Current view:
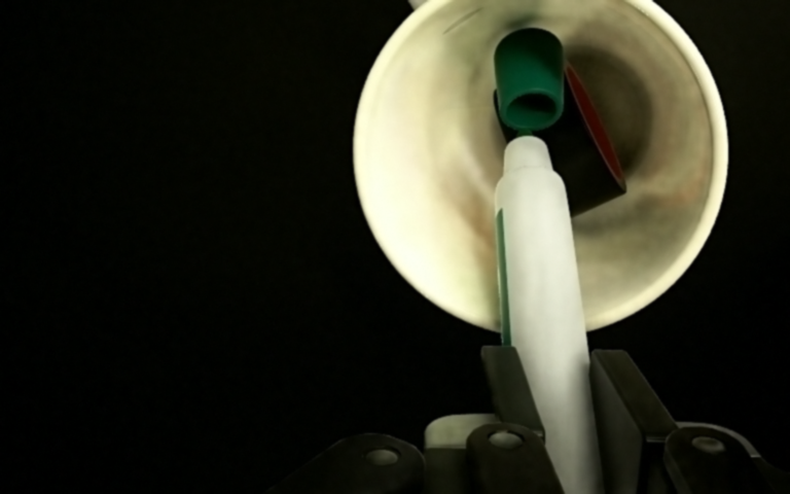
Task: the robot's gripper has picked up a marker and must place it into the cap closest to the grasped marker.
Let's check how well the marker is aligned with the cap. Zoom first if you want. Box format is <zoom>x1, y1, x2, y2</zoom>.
<zoom>390, 60, 620, 290</zoom>
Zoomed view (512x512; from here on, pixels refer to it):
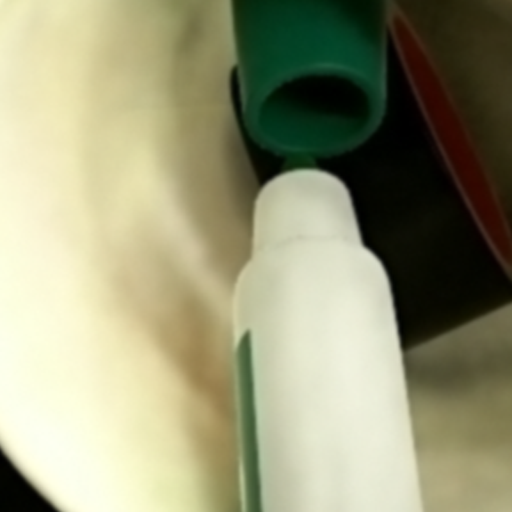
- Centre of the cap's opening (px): (314, 115)
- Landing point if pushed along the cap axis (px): (298, 138)
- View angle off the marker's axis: 42°
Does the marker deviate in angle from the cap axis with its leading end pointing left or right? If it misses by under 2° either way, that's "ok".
Left
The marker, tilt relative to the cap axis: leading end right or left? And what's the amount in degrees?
Left, 3°
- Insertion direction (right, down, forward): [0.08, -0.82, 0.57]
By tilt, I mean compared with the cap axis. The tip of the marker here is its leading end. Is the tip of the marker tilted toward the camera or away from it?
away
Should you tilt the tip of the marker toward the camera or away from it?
toward
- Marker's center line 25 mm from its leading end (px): (313, 314)
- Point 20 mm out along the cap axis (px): (316, 244)
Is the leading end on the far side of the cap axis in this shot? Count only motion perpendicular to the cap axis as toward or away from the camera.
Yes
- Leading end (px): (298, 161)
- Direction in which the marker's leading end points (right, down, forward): [0.04, -0.76, 0.64]
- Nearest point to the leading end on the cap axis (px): (314, 138)
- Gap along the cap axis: 3.8 mm
